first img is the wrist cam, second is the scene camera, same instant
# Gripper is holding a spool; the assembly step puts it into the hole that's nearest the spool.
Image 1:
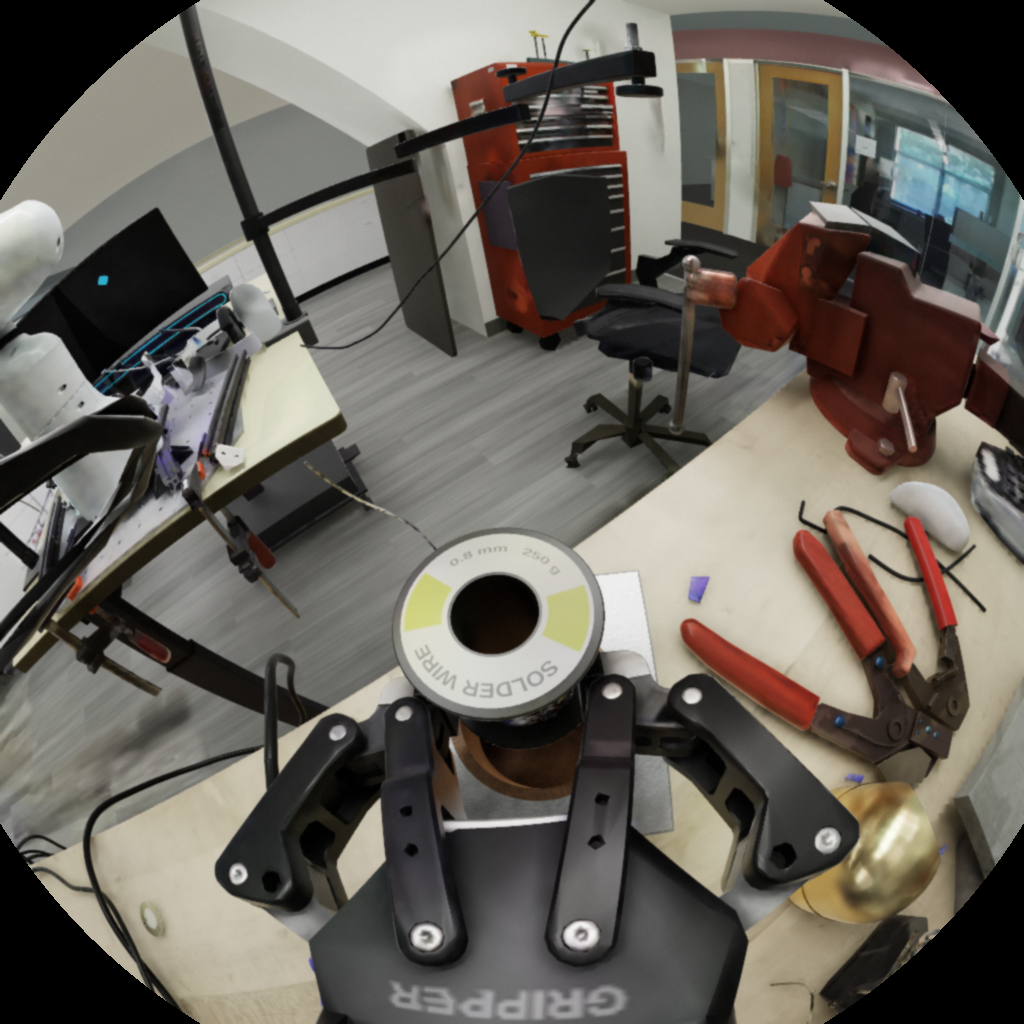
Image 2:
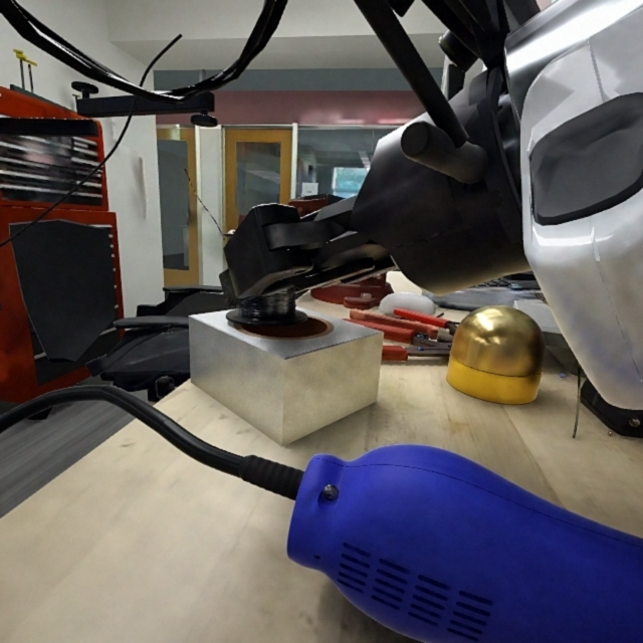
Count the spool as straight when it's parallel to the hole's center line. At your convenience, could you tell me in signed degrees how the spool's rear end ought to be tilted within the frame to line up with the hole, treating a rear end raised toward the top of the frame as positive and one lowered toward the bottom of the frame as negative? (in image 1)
-2°
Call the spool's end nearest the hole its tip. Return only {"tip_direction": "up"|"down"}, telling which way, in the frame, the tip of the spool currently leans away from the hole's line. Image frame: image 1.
{"tip_direction": "down"}
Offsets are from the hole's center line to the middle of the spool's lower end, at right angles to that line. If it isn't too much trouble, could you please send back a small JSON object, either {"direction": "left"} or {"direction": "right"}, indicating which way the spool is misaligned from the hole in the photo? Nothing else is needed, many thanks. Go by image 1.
{"direction": "left"}
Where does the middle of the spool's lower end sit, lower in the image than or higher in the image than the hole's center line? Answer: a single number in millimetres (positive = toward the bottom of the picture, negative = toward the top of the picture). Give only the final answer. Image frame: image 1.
-12.6
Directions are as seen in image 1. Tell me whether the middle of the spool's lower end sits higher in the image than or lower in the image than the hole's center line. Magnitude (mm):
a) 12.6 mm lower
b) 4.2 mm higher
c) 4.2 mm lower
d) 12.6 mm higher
d
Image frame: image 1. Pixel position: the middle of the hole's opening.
[538, 711]
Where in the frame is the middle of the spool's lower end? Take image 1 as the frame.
[522, 677]
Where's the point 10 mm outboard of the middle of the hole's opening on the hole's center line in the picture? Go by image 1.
[535, 705]
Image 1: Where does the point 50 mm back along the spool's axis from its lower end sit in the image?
[500, 620]
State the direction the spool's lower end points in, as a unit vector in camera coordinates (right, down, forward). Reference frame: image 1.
[0.14, 0.64, 0.76]
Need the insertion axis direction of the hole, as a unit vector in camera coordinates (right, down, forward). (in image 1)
[0.15, 0.62, 0.77]
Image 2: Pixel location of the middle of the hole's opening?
[284, 324]
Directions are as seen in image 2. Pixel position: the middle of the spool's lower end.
[267, 317]
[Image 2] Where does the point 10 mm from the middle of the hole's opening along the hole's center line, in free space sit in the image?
[285, 310]
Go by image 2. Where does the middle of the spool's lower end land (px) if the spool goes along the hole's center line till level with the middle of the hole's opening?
[267, 321]
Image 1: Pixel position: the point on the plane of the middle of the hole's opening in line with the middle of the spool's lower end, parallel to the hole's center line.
[523, 679]
